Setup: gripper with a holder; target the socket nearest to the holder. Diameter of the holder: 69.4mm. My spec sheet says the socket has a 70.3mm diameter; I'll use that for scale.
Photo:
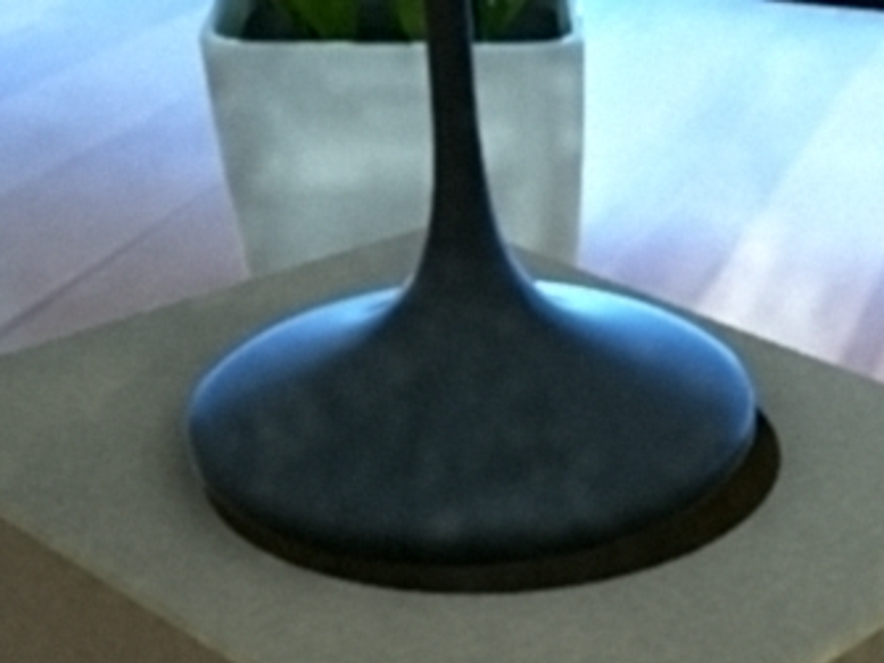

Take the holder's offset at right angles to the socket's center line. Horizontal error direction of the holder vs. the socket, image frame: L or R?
L
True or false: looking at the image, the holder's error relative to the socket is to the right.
False
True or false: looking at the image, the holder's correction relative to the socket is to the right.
True
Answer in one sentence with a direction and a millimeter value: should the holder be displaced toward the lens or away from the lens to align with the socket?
It should be displaced 4 mm toward the lens.
